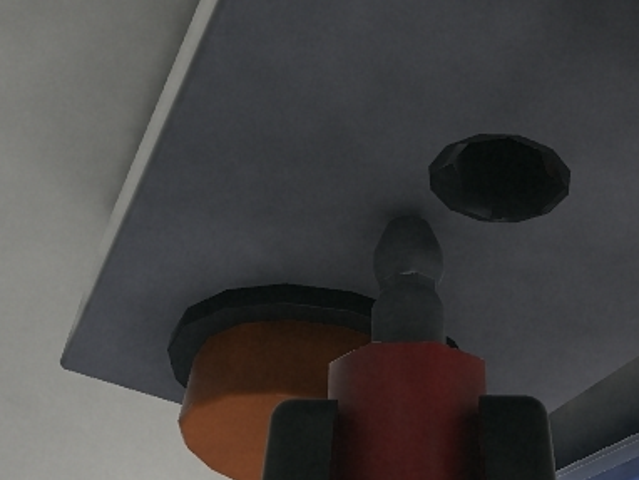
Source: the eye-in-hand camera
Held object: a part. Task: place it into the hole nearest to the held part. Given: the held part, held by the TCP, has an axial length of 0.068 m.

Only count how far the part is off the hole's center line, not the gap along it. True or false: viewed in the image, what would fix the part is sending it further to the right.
True
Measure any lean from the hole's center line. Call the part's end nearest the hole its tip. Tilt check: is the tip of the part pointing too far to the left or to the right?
left
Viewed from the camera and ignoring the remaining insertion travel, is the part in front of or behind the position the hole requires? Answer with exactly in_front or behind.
behind
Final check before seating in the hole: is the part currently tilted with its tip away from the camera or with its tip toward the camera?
It is tilted with its tip 5° toward the camera.
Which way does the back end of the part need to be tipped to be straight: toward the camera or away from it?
The back end needs to be tipped toward the camera.
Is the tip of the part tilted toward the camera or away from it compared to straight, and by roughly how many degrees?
Toward the camera, 5°
